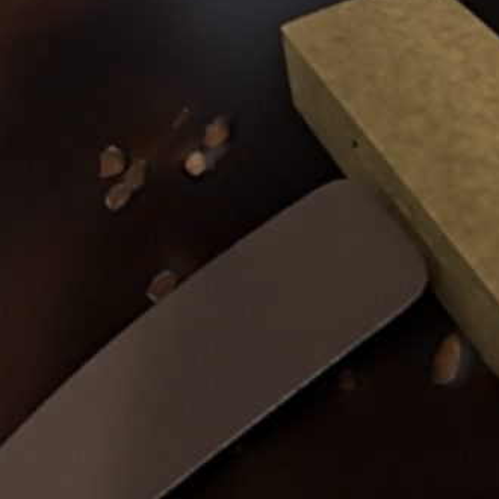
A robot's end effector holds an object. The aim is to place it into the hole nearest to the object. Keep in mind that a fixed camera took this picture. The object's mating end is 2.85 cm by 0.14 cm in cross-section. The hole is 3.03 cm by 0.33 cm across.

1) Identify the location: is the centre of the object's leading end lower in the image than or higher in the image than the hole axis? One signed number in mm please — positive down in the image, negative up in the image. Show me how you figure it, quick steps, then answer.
Leading end at (395, 220), hole at (396, 199)
Gap along the axis ≈ 2.4 mm
Pushed straight in, it lands at (406, 214)
Its miss has a component of 17.3 px down in the image
Scale that way ≈ 5.49 px/mm
Offset = 17.3 / 5.49 = 3.2 mm
Answer: 3.2

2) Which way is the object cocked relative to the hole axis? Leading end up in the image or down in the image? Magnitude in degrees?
up, 3 degrees

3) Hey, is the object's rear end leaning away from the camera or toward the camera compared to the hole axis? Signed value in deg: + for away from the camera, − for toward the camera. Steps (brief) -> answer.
If it were straight, the object would be seen about 73° from end-on
It's seen about 76° from end-on
Its rear end leans 76 - 73 = 3° away from the camera, so its leading end points toward the camera
Answer: 3

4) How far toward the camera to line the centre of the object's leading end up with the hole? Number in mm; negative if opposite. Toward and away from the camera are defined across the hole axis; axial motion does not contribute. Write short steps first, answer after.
Leading end at (395, 220), hole at (396, 199)
Gap along the axis ≈ 2.4 mm
Pushed straight in, it lands at (406, 214)
Its miss has a component of 1.2 px toward the camera
Scale that way ≈ 1.74 px/mm
Offset = 1.2 / 1.74 = 0.7 mm
Answer: -0.7

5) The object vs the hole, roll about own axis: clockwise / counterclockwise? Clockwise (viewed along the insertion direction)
counterclockwise

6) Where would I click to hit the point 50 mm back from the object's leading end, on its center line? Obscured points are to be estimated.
(171, 385)

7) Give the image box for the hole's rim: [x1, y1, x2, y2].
[352, 138, 448, 267]

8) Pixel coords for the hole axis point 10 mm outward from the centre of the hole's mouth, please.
(349, 227)

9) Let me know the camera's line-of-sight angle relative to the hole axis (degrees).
72 degrees

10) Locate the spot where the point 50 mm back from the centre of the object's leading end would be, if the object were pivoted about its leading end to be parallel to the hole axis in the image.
(160, 377)
